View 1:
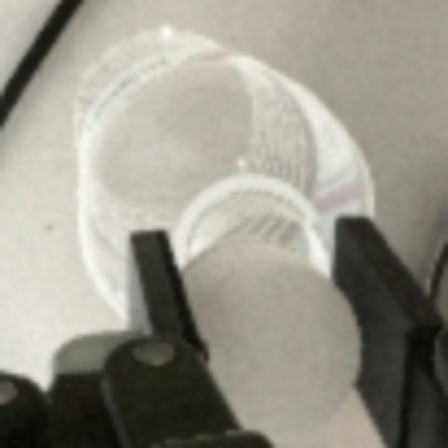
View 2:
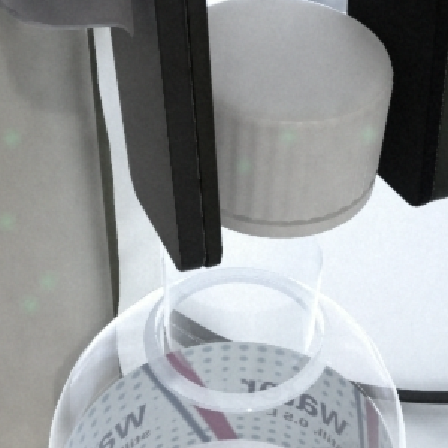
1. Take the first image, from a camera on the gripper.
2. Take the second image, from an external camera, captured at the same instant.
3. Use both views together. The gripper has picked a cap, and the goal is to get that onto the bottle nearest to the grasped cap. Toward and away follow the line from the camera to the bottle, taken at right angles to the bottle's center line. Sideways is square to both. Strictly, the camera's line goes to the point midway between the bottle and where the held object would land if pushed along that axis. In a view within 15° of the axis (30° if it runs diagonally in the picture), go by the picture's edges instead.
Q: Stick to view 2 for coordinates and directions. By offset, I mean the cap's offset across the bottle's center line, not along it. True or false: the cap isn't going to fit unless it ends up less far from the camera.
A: True
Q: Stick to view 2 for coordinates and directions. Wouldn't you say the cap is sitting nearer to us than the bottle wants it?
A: No
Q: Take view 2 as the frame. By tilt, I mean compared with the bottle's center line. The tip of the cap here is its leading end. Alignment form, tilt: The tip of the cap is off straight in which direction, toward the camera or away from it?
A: The tip is off straight by 4.4° away from the camera.
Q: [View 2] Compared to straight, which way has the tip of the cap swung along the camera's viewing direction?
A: Away from the camera
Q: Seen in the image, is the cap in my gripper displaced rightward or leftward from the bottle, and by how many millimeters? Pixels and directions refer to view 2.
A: Rightward, 3.4 mm
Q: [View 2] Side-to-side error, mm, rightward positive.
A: 3.4 mm
